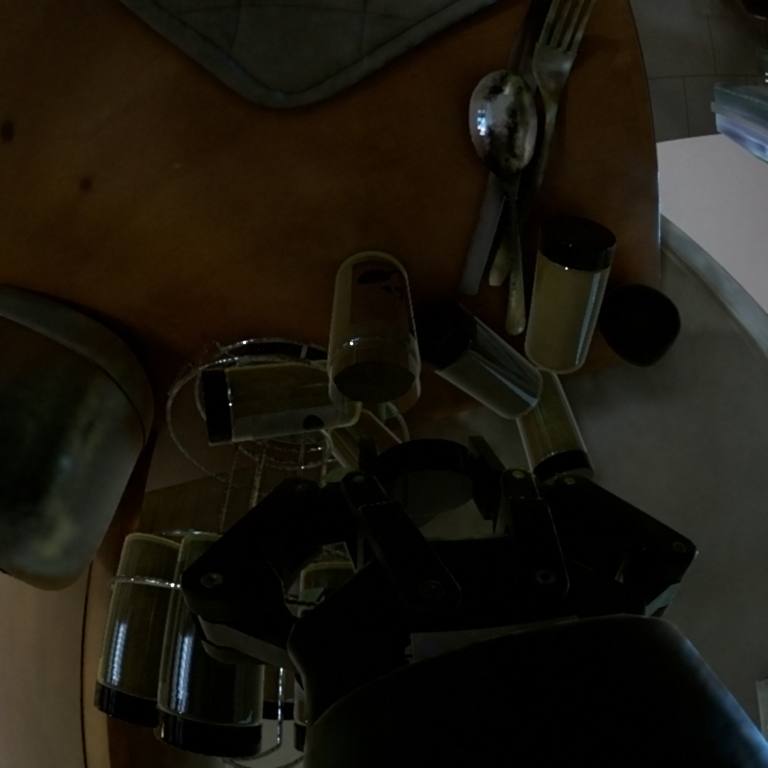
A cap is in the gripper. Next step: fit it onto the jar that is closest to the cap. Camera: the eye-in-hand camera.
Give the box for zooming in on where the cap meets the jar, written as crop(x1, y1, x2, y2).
crop(250, 290, 540, 580)
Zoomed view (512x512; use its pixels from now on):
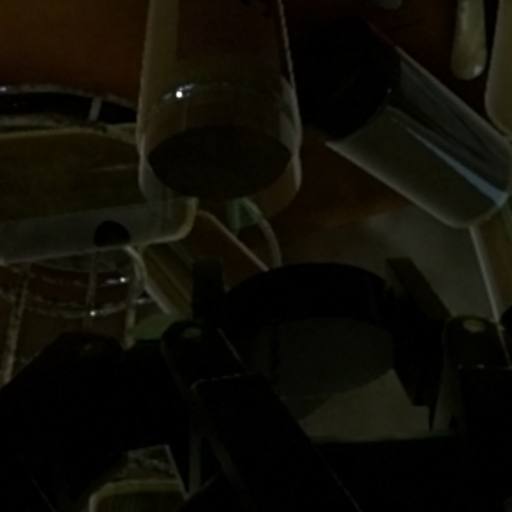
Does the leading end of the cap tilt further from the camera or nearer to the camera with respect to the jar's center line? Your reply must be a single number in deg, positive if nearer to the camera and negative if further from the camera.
-2
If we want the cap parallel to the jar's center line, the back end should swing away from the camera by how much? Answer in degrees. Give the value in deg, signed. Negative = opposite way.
+2
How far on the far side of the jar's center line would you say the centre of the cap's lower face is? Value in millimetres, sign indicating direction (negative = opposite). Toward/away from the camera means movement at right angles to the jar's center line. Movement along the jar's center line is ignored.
+18.5
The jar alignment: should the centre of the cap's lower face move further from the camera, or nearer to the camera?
nearer
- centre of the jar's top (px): (219, 155)
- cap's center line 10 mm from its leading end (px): (310, 349)
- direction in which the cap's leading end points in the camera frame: [-0.01, -0.73, 0.68]
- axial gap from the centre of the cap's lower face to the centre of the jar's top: 37.2 mm
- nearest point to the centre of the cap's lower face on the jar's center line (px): (223, 279)
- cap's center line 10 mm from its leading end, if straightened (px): (311, 349)
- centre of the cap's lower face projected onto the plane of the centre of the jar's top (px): (293, 194)
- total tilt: 2 degrees
